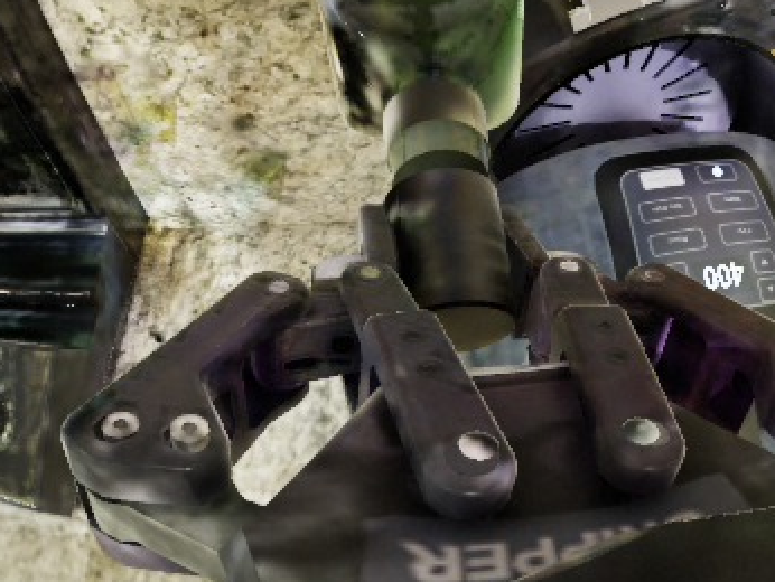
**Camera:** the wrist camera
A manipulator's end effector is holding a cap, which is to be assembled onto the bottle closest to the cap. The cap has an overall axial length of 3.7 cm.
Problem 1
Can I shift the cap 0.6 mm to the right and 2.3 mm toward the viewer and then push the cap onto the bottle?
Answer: Not yet. That move goes the wrong way. Tilt the cap's back end 5° toward the viewer, pivoting on its leading end. Shift the cap 0.6 mm to the right and 2.3 mm away from the viewer. Then push it straight on.
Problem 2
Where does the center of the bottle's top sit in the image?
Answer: [440, 183]
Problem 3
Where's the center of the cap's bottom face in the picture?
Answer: [440, 203]
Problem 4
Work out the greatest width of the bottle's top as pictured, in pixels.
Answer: 98 px
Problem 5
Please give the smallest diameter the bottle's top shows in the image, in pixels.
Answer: 64 px
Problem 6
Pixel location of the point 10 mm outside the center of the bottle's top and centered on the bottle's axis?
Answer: [443, 211]
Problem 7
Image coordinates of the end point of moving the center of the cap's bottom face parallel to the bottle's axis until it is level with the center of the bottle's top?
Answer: [438, 178]
